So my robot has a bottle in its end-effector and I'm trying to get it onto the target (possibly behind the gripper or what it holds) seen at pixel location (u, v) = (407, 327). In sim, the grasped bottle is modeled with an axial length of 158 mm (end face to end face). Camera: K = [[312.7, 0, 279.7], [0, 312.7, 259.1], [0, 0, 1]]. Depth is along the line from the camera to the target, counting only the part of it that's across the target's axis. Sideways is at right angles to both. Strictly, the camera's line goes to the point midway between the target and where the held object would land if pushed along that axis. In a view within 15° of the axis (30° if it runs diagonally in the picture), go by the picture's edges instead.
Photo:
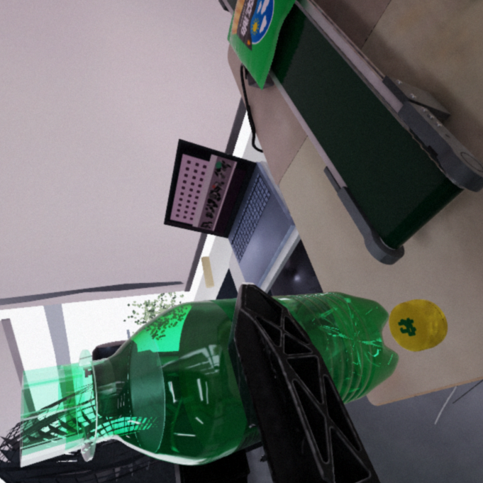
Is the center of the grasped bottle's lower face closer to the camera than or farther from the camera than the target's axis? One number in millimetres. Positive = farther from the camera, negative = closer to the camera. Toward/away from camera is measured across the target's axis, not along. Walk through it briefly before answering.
Leading end at [360, 338], target at [407, 327]
Gap along the axis ≈ 21.7 mm
Pushed straight on, it lands at [384, 332]
Its miss has a component of 23.1 px farther from the camera
Scale that way ≈ 1.28 px/mm
Offset = 23.1 / 1.28 = 18.0 mm
Answer: 18.0

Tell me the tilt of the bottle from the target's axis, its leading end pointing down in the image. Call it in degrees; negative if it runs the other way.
1

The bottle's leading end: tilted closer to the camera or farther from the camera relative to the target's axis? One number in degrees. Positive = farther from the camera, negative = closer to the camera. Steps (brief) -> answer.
If it were straight, the bottle would be seen about 46° from end-on
It's seen about 37° from end-on
Its tail end leans 46 - 37 = 9° closer to the camera, so its leading end points farther from the camera
Answer: 9

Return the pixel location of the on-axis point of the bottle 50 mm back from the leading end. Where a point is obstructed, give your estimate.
[300, 352]

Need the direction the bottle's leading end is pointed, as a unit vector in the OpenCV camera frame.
[0.76, 0.02, 0.64]

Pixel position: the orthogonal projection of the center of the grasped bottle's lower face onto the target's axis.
[382, 334]

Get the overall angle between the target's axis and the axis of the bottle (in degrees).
9°
